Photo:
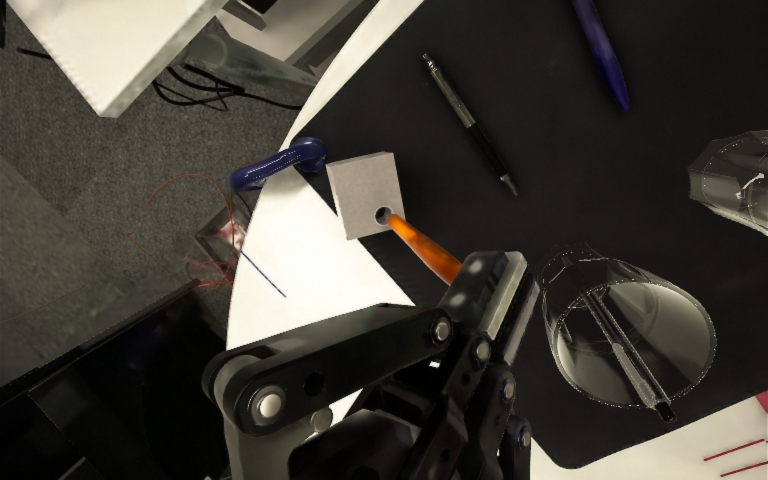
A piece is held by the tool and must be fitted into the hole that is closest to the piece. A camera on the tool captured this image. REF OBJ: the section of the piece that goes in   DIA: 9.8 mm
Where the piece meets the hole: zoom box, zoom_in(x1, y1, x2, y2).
zoom_in(340, 170, 440, 270)
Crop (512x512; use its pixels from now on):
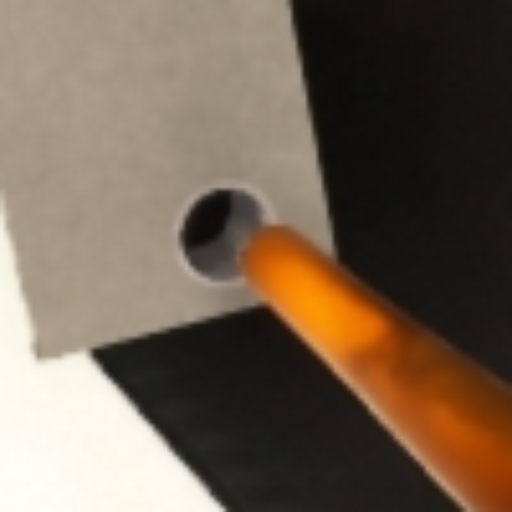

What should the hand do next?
Tilt the piece's rear end 2° to the left and 4° toward the top of the picture, pivoting on its leading end. Shift the piece 2 mm toward the bottom of the picture. Then slide it straight in.
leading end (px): (238, 227)
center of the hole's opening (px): (226, 235)
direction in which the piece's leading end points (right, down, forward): [-0.28, -0.31, 0.91]
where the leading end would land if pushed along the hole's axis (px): (233, 223)
